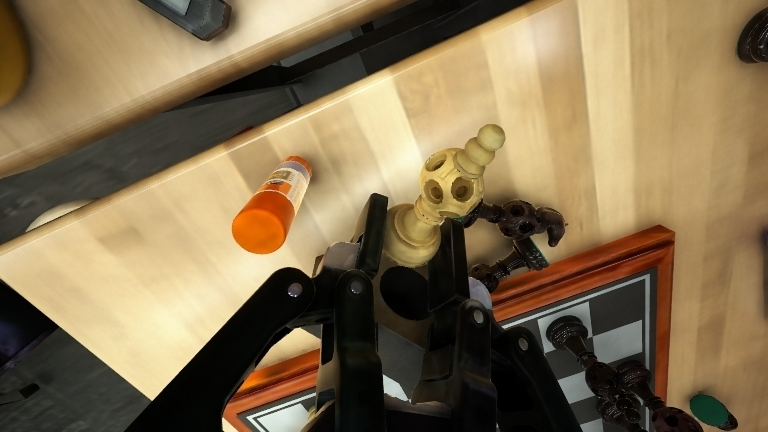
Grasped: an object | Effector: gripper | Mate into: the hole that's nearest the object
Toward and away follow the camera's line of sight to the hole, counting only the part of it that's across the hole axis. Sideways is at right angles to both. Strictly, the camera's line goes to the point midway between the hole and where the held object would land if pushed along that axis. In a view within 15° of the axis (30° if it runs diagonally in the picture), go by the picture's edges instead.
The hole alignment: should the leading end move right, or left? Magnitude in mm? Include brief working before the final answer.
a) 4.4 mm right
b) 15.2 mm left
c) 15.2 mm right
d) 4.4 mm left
Leading end at [405, 237], hole at [408, 291]
Gap along the axis ≈ 27.8 mm
Pushed straight in, it lands at [383, 274]
Its miss has a component of 30.7 px left
Scale that way ≈ 2.02 px/mm
Offset = 30.7 / 2.02 = 15.2 mm
Answer: c
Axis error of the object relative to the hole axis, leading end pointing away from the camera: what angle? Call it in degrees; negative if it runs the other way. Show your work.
If it were straight, the object would be seen about 52° from end-on
It's seen about 35° from end-on
Its rear end leans 52 - 35 = 17° toward the camera, so its leading end points away from the camera
Answer: 17
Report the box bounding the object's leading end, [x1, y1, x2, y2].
[374, 209, 435, 268]
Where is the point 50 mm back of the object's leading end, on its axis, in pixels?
[462, 167]
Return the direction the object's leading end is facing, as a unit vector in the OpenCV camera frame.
[-0.30, 0.50, 0.81]
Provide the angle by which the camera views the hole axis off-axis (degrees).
44 degrees
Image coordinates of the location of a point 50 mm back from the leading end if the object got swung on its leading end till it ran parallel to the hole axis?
[464, 142]
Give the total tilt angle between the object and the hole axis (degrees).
17 degrees
